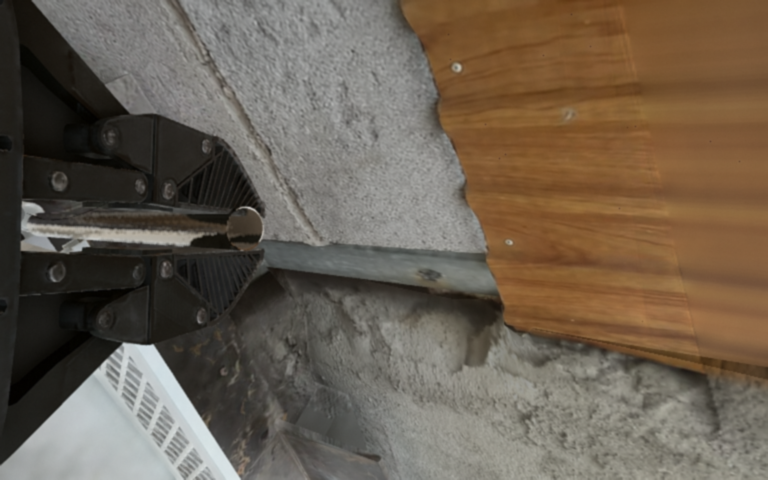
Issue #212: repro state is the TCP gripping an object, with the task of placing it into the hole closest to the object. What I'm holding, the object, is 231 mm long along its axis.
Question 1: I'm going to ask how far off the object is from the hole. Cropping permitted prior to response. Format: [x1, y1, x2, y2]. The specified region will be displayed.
[0, 170, 110, 280]
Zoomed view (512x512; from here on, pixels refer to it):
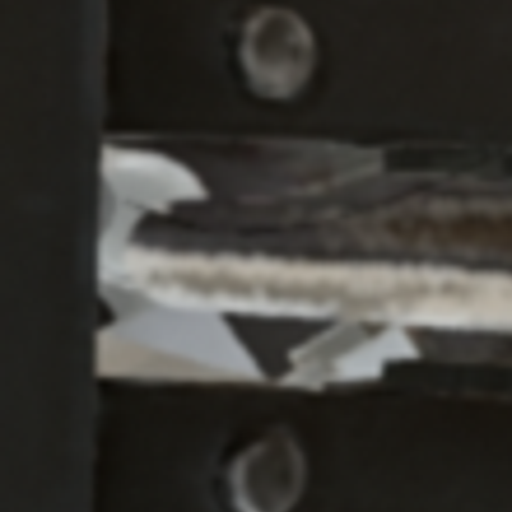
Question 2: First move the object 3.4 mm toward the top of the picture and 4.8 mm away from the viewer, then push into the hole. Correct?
No. Swing the object's tail end 3.1 degrees toward the bottom of the picture and 9.1 degrees away from the viewer, pivoting on its leading end. Then make that move, and push it straight in.
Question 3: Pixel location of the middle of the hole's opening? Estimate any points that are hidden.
[137, 219]
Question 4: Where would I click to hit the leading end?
[190, 253]
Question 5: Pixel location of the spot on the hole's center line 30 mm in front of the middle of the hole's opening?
[235, 237]
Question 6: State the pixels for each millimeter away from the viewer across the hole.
7.6
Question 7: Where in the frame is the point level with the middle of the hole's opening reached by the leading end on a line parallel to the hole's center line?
[95, 235]
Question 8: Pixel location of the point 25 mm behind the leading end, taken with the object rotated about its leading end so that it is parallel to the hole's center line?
[278, 270]
